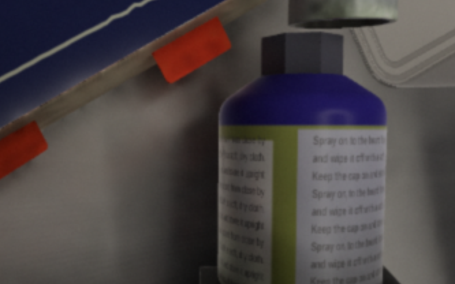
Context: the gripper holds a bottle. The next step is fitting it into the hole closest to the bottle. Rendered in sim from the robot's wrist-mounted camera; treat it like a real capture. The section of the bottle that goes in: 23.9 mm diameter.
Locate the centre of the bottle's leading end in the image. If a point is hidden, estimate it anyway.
[301, 39]
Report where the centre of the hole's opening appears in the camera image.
[341, 23]
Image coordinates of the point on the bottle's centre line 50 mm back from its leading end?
[298, 200]
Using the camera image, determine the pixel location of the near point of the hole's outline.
[343, 18]
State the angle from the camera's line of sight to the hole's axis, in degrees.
85°
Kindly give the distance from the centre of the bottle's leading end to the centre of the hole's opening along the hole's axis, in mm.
4.0 mm
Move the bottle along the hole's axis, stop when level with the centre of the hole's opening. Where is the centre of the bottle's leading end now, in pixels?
[301, 26]
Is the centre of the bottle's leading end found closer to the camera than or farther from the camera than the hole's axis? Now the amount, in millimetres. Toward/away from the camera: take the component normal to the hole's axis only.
Can't tell exactly from this view: somewhere between 12.0 mm closer and 5.0 mm farther. I'd look again from closer, or from another side.
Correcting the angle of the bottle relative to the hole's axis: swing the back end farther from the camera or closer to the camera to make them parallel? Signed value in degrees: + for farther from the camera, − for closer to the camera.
+6
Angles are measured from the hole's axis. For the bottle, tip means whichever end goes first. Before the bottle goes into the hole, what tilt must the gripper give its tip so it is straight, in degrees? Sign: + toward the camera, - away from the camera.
+6°
